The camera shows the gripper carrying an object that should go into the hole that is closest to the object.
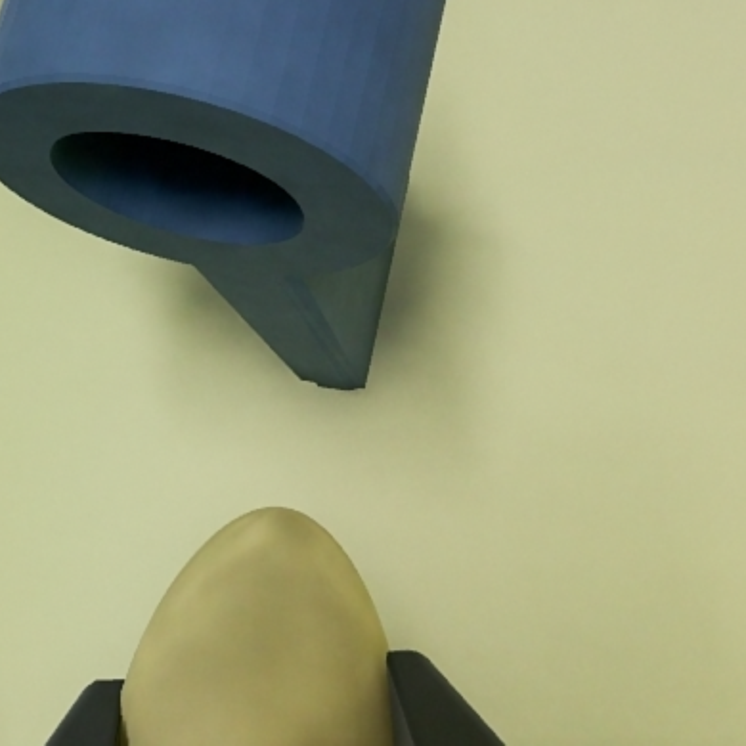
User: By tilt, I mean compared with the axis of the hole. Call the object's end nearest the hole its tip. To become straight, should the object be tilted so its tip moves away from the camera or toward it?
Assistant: It should be tilted so its tip moves toward the camera.
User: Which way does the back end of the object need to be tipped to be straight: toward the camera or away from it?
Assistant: The back end needs to be tipped away from the camera.
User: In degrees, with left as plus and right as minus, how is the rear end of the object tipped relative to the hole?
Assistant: -8°
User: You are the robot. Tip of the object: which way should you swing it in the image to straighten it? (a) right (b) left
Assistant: a
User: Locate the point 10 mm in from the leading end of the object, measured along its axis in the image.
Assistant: (270, 631)
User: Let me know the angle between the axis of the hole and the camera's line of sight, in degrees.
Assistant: 69
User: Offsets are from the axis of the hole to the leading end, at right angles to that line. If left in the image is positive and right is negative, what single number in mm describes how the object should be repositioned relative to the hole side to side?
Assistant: +15.4 mm
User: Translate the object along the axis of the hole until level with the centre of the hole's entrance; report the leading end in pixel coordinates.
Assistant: (348, 204)
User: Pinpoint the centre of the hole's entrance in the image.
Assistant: (178, 191)
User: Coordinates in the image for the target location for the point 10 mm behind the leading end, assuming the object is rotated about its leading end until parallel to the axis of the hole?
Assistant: (253, 629)
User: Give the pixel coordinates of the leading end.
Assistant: (280, 508)
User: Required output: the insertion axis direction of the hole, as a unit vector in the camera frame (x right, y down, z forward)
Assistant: [0.24, -0.92, 0.31]
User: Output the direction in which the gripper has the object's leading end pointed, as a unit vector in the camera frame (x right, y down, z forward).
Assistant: [0.10, -0.91, 0.40]
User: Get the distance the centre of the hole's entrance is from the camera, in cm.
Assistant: 12.9 cm
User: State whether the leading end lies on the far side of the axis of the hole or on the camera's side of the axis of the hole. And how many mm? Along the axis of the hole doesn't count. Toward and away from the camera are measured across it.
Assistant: 6.7 mm to the camera's side
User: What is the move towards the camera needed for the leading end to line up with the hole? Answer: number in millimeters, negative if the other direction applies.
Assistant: -6.7
